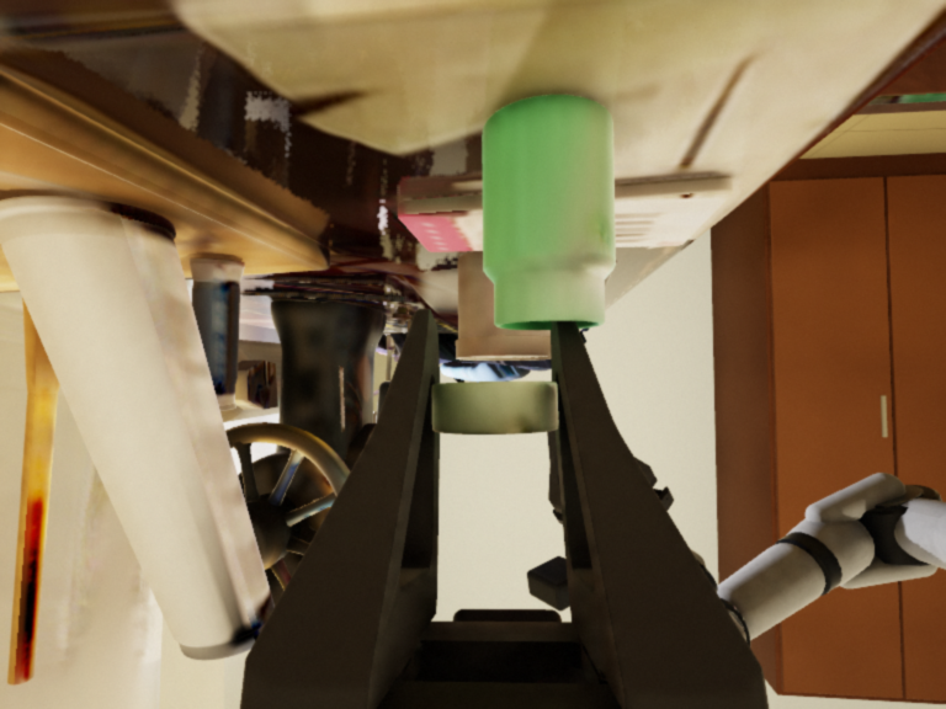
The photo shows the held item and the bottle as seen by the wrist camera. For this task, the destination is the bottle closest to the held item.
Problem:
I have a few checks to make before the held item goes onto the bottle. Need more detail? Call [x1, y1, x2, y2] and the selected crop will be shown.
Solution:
[310, 150, 680, 520]
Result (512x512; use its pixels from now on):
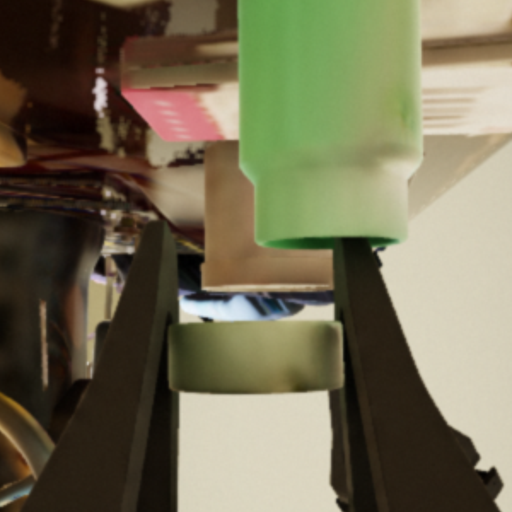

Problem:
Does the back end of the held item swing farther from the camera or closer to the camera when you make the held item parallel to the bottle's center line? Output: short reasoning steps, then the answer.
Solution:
If it were straight, the held item would be seen about 91° from end-on
It's seen about 89° from end-on
Its back end leans 91 - 89 = 2° closer to the camera, so its leading end points farther from the camera
=> farther

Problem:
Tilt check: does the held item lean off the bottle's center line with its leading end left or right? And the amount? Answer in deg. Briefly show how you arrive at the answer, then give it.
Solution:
Leading end at (254, 322)
10 mm back along its center line: (255, 381)
If it were straight, that would be at (255, 381)
The difference has a component of 1.1 px right
At about 5.89 px/mm, that's 1.1 / 5.89 = 0.2 mm
Its back end leans asin(0.2 / 10) = 1° that way, so its leading end points left
=> 1 degree left

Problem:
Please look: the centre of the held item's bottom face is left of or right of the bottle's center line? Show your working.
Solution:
Leading end at (254, 322), bottle at (330, 243)
Gap along the axis ≈ 13.1 mm
Pushed straight on, it lands at (254, 246)
Its miss has a component of 76.0 px left
Scale that way ≈ 5.97 px/mm
Offset = 76.0 / 5.97 = 12.7 mm
=> left
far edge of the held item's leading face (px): (258, 324)
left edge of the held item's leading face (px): (169, 324)
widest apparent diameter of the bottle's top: 153 px
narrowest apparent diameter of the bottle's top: 14 px
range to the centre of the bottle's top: 11.4 cm
